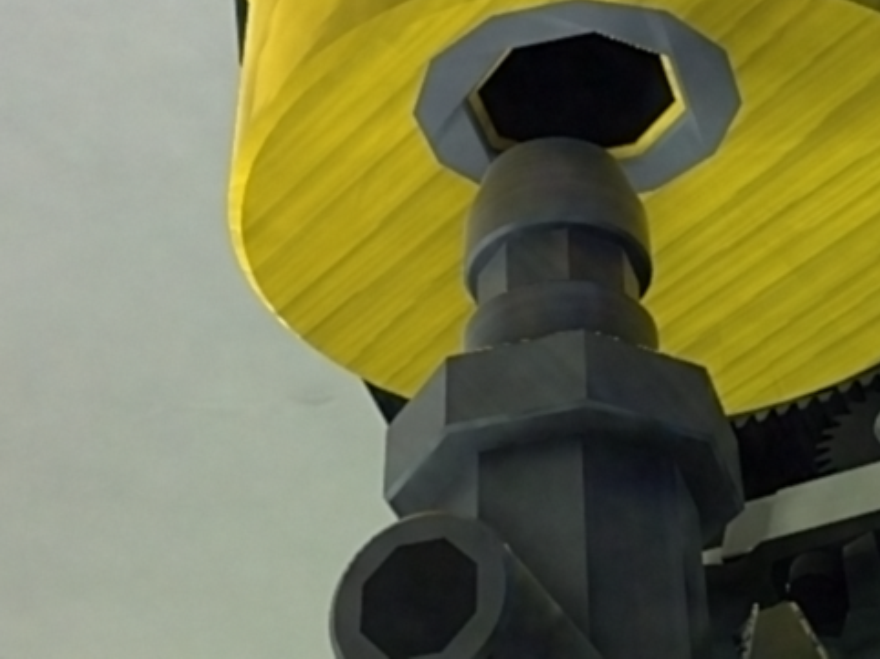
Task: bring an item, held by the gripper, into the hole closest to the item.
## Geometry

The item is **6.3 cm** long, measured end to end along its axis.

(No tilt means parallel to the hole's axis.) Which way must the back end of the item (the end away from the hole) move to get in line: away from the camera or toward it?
Away from the camera

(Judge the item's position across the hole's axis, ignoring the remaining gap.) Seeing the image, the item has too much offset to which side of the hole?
The left

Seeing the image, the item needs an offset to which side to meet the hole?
The right

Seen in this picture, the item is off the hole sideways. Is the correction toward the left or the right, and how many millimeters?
Toward the right, 1.8 mm
